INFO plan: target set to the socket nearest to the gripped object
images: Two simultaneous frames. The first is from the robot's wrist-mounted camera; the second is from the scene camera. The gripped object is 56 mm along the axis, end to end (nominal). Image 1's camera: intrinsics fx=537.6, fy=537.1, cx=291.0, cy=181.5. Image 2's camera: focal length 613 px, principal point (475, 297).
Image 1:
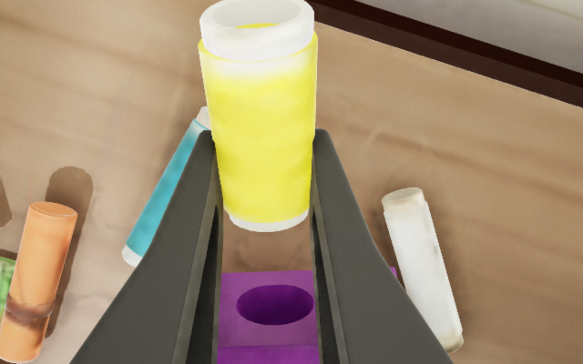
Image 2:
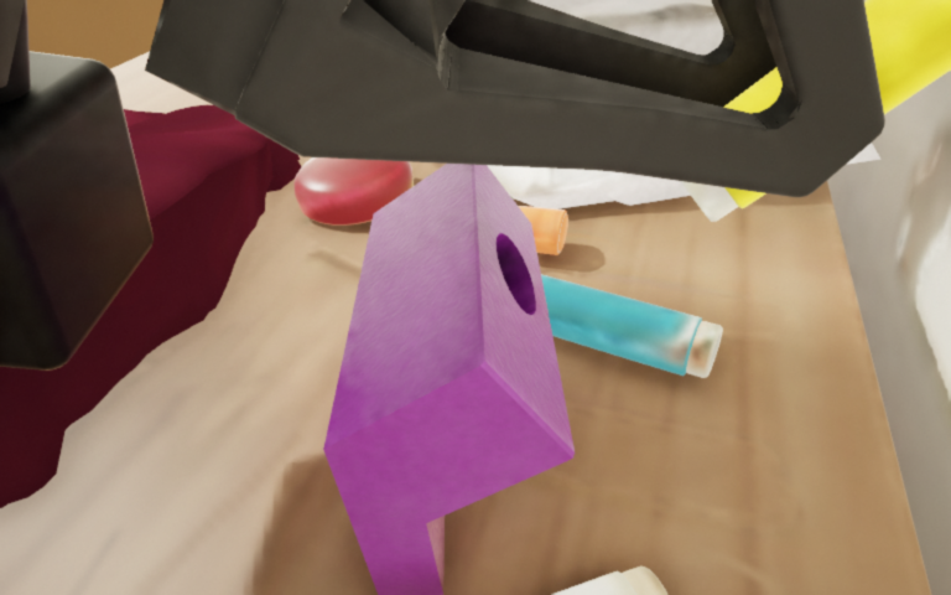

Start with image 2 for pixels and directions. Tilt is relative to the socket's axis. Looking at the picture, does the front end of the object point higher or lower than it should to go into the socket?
lower
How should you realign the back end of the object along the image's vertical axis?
Tilt it down
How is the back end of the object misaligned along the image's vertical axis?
Tilted up
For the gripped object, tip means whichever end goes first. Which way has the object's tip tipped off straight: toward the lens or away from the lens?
Away from the lens, by 4.7°.
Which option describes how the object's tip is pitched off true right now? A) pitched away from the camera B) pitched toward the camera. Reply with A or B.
A
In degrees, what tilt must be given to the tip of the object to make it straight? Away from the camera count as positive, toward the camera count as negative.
-4.7°
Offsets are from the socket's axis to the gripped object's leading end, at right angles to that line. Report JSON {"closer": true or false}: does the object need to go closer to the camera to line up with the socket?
{"closer": true}
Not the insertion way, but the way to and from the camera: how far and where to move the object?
1.6 mm closer to the camera
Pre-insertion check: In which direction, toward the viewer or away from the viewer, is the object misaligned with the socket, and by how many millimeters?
Away from the viewer, 1.6 mm
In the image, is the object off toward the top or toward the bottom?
Bottom
